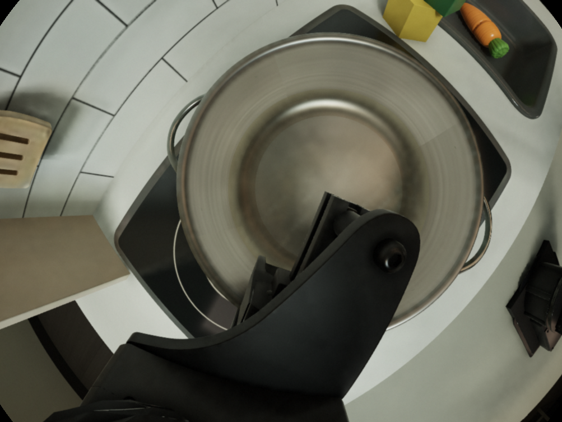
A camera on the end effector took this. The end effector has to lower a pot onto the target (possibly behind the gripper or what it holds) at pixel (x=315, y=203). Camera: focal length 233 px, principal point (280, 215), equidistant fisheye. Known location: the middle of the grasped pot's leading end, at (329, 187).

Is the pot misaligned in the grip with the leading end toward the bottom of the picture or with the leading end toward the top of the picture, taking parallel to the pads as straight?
down
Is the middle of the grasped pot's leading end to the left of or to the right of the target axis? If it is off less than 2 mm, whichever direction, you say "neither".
right
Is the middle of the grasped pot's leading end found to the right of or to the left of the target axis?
right
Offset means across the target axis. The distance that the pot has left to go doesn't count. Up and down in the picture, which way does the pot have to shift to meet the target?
Down
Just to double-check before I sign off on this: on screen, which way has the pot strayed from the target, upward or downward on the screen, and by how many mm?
Upward, 8.7 mm
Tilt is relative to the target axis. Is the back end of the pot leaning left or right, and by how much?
Left, 2°
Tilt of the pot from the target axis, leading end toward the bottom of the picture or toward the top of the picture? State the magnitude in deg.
1 degree down
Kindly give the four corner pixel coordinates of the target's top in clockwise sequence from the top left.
(344, 7), (509, 168), (269, 400), (115, 241)
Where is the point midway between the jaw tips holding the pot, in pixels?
(272, 288)
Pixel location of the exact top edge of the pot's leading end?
(327, 106)
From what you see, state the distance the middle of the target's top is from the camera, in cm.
13.7 cm
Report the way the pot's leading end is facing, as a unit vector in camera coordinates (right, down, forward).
[0.16, -0.02, 0.99]
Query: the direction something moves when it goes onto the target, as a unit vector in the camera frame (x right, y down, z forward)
[0.13, -0.04, 0.99]
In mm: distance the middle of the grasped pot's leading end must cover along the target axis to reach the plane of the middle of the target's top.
Hard to tell from nearly end-on: about 2 to 17 mm. A look from the side would help.
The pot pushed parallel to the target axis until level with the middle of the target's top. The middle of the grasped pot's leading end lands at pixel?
(328, 188)
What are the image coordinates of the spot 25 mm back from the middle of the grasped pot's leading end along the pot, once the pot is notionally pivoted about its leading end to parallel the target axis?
(334, 183)
